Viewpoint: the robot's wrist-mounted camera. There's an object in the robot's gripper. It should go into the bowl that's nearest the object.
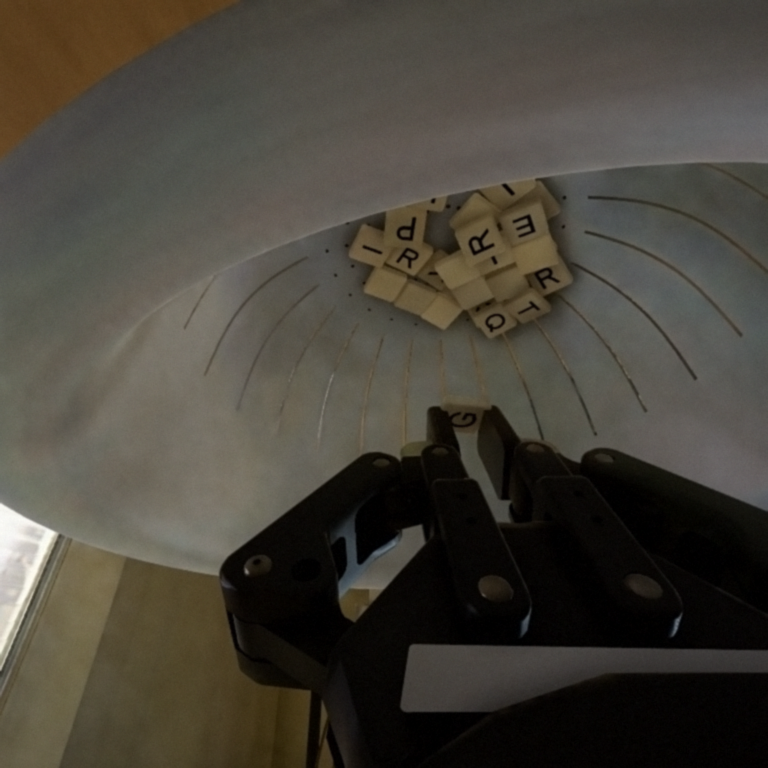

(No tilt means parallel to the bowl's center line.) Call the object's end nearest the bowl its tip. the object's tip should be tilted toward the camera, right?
yes
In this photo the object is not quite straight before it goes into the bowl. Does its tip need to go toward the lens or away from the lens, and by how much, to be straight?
Toward the lens, 6°
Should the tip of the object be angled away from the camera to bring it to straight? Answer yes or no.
no
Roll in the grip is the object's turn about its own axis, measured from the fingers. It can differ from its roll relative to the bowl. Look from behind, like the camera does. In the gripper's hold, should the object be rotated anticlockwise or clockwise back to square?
It should be rotated anticlockwise by 12 degrees.
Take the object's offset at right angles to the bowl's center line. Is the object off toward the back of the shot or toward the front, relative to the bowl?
Toward the back
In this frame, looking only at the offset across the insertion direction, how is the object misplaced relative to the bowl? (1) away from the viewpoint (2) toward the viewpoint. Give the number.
1
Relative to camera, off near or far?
Far
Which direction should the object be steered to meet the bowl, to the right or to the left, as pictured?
It should be steered to the right.
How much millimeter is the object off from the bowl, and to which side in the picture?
2.1 mm to the left
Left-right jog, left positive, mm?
-2.1 mm
